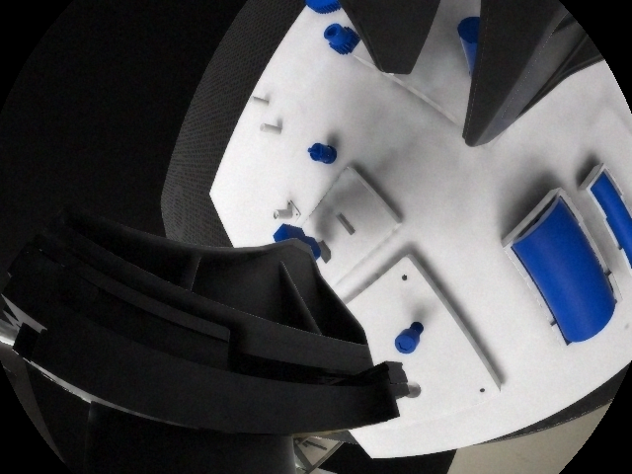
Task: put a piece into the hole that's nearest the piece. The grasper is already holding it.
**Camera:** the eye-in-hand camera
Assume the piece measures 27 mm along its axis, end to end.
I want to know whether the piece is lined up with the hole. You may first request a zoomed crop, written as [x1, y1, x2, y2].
[270, 190, 370, 290]
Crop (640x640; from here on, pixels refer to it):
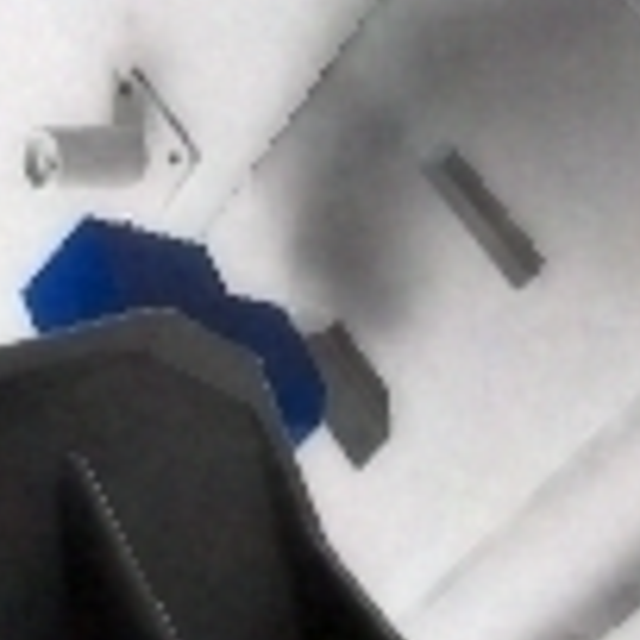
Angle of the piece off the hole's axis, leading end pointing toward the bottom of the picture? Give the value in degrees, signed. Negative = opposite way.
15
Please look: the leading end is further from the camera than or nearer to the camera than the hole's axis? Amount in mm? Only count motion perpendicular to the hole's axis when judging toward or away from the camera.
nearer, 1 mm
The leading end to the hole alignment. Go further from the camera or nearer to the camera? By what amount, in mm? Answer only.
further, 1 mm
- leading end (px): [280, 370]
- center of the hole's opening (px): [335, 378]
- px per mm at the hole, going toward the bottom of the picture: 9.1
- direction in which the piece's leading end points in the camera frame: [0.67, 0.15, 0.73]
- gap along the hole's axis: 9 mm
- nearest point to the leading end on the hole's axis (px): [280, 391]
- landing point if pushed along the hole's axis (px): [335, 358]
